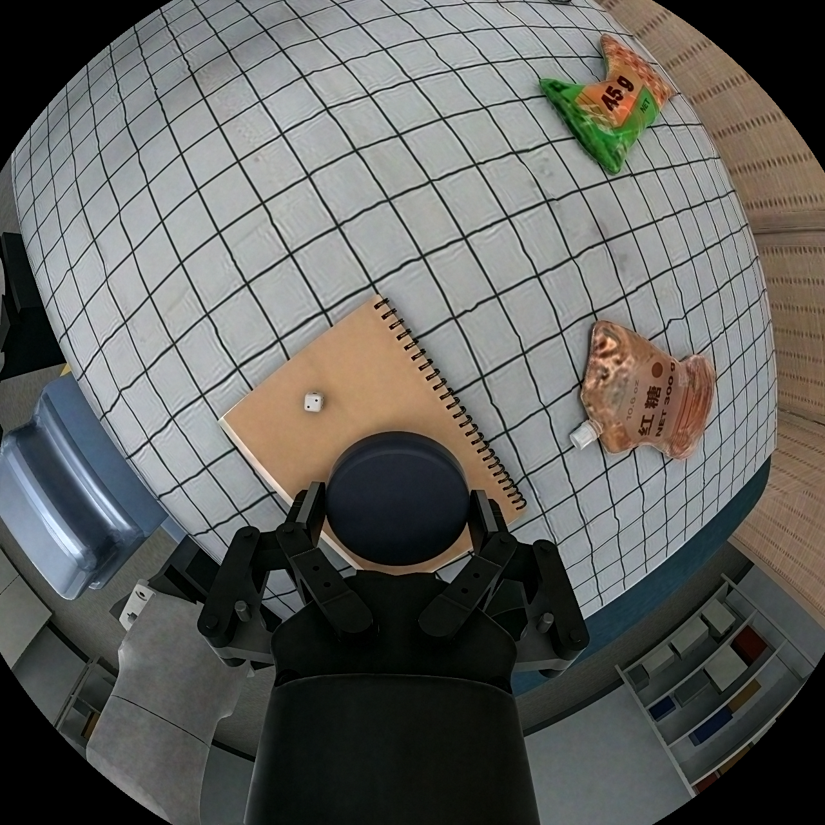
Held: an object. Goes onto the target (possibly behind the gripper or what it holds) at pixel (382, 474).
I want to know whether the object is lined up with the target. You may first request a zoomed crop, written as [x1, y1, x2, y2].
[120, 210, 630, 720]
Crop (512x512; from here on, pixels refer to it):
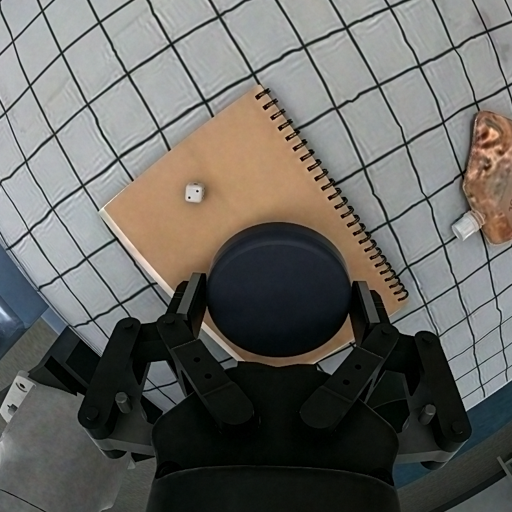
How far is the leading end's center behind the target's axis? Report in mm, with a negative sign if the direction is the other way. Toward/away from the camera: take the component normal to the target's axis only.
-10.9
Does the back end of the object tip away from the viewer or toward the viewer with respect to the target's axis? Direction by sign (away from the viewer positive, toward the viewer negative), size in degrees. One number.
0
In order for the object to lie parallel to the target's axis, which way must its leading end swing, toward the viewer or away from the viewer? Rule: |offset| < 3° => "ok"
ok
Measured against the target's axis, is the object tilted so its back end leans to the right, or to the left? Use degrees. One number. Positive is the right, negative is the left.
-4
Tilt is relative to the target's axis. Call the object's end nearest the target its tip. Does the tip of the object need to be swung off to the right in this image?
No.
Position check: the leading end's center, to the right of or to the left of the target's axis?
Right
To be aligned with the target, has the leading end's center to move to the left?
Yes
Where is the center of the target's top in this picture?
(264, 265)
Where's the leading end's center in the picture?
(278, 289)
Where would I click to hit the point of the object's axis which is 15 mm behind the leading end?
(278, 303)
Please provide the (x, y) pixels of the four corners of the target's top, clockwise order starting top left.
(96, 213), (263, 77), (413, 302), (268, 389)
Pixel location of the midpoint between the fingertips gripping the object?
(279, 286)
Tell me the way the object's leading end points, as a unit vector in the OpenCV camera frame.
[-0.03, -0.27, 0.96]
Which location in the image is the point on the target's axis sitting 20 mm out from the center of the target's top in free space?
(264, 279)
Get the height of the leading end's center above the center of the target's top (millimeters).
52.8 mm
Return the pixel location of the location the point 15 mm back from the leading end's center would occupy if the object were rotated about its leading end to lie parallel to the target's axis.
(280, 303)
